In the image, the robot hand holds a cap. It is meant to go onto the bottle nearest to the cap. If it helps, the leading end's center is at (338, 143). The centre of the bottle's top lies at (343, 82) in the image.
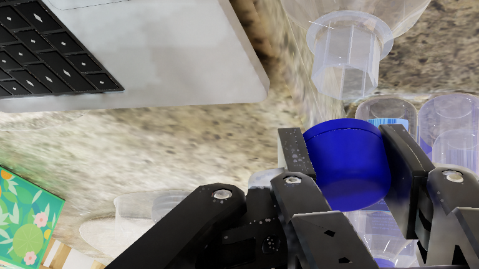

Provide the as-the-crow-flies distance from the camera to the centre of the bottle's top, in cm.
18.2 cm

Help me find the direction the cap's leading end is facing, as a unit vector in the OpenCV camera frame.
[-0.02, -0.81, 0.58]

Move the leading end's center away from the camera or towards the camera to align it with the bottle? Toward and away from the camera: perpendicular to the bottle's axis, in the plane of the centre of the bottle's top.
Towards

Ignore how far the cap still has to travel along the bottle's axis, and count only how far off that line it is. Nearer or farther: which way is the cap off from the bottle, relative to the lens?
Farther

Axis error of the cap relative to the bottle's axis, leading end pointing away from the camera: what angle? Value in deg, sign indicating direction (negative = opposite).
6

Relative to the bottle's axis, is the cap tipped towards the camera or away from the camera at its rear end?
Towards

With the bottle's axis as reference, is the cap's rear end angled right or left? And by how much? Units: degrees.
13 degrees right
